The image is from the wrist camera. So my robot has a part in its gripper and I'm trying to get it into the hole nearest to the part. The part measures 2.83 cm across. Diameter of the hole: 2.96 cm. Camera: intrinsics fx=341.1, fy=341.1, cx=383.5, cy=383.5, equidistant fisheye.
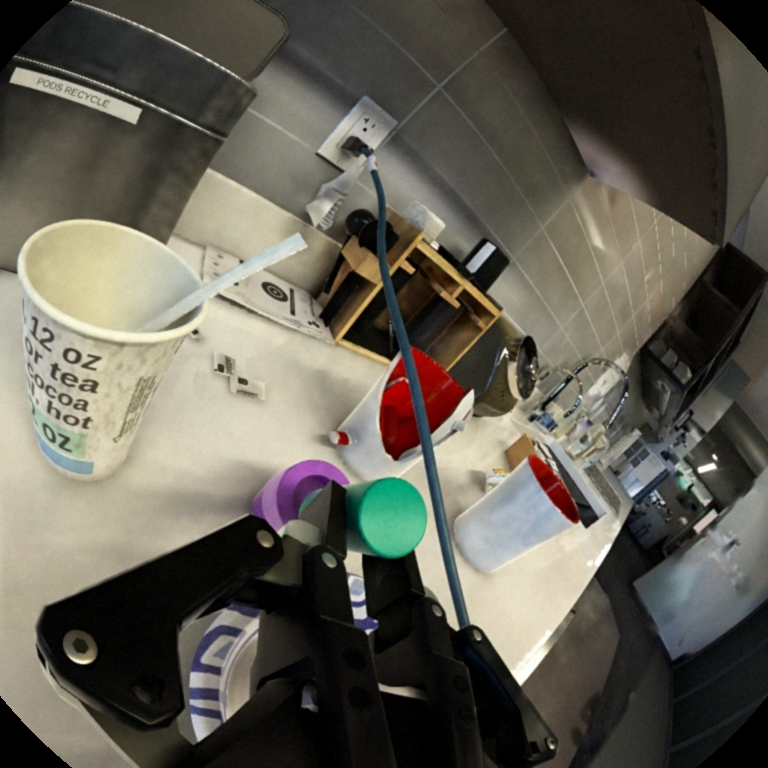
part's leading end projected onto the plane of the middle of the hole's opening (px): (310, 517)
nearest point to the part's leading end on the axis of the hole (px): (332, 498)

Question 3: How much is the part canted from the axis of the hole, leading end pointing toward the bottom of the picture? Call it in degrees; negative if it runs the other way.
-1.4

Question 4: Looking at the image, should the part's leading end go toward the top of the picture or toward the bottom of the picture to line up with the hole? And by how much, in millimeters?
9 mm up
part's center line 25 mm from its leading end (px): (348, 517)

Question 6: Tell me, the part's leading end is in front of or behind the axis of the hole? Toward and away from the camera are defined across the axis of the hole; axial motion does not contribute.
in front

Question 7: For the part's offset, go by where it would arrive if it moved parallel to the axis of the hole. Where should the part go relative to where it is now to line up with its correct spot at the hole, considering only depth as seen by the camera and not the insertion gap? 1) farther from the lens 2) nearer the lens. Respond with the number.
1
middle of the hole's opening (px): (317, 500)
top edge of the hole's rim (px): (314, 474)
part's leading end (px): (325, 517)
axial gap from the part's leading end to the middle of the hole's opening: 21 mm
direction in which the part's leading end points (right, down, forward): [-0.53, 0.33, 0.78]
